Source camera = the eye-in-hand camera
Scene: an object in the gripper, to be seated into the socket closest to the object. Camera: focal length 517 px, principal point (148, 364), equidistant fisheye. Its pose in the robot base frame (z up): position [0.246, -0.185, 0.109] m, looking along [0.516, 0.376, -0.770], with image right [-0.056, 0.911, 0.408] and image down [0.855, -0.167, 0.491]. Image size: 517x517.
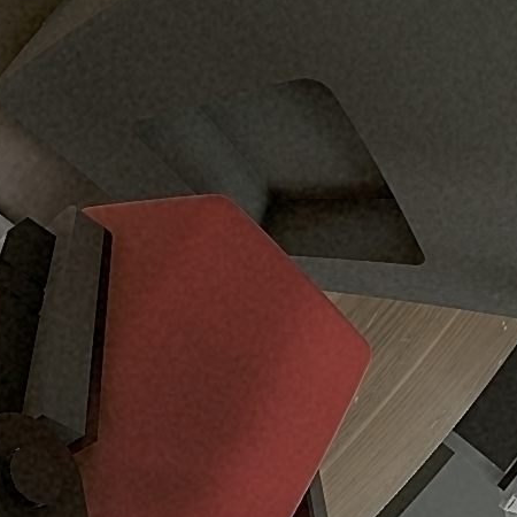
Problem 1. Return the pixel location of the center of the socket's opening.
(278, 188)
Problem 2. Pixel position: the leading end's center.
(226, 268)
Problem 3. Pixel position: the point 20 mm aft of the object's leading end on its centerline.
(168, 373)
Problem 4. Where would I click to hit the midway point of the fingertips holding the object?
(161, 348)
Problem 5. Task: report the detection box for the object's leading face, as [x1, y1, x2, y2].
[82, 184, 380, 347]
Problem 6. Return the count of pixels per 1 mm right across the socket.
5.5
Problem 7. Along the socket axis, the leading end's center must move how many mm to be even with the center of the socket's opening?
20 mm
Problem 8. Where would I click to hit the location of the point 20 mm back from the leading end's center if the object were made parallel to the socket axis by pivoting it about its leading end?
(172, 374)
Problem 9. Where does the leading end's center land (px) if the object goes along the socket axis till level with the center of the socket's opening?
(270, 178)
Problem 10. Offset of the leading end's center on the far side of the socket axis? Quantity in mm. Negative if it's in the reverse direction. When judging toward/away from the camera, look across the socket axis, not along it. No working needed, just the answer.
-2
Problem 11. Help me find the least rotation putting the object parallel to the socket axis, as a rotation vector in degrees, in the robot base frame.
[-2, -3, -1]
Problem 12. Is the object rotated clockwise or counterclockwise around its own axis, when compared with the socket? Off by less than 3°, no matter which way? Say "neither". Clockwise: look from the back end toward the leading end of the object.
Counterclockwise
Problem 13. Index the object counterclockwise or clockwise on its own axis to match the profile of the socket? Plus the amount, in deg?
Clockwise, 4°
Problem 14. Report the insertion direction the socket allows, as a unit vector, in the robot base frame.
[-0.71, 0.61, -0.35]
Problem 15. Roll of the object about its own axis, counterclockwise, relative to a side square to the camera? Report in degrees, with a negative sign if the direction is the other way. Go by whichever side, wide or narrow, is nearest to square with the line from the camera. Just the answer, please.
-36
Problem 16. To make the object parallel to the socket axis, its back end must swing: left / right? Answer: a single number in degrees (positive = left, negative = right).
-2
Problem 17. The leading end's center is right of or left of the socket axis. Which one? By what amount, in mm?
Left, 2 mm
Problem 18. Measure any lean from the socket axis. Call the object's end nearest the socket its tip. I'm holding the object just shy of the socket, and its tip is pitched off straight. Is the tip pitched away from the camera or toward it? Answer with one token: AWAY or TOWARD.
TOWARD
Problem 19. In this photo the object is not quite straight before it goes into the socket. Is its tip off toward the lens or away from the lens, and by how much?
Toward the lens, 4°
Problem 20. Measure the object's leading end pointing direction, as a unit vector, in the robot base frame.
[-0.74, 0.61, -0.29]
